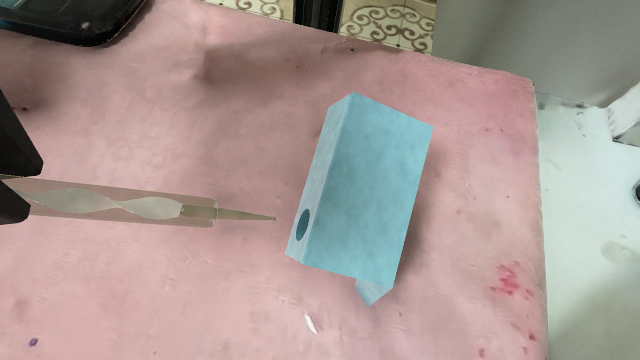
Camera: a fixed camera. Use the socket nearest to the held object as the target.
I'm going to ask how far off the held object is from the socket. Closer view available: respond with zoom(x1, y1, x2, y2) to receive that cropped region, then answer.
zoom(170, 120, 340, 290)
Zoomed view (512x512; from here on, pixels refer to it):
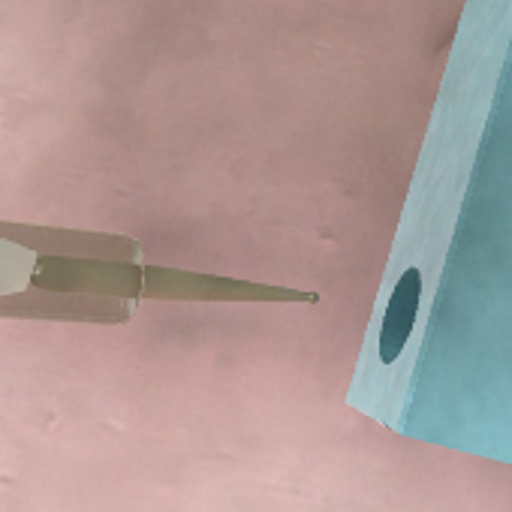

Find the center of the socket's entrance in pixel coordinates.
(399, 314)

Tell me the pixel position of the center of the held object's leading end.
(317, 298)

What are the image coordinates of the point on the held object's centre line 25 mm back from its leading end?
(30, 271)

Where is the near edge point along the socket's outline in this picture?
(414, 319)

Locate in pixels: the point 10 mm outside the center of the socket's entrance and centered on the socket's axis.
(299, 284)

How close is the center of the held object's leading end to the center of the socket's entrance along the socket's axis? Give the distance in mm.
8 mm

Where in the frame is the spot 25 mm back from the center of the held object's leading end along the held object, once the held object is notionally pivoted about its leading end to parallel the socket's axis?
(40, 215)

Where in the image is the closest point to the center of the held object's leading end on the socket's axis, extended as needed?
(319, 290)

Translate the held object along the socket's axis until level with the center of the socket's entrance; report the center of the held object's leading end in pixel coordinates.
(398, 322)

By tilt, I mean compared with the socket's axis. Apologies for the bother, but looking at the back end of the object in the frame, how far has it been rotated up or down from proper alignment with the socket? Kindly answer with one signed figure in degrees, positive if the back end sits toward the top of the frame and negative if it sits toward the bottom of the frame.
-11°

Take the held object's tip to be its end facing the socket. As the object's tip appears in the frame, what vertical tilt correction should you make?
Tip tilted down

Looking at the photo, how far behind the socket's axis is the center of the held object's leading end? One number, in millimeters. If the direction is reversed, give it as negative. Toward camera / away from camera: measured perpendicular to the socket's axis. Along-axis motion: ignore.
0

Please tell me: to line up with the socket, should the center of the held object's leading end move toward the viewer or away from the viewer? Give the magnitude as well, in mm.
0 mm

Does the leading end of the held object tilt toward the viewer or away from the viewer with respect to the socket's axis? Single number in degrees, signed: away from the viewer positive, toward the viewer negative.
8
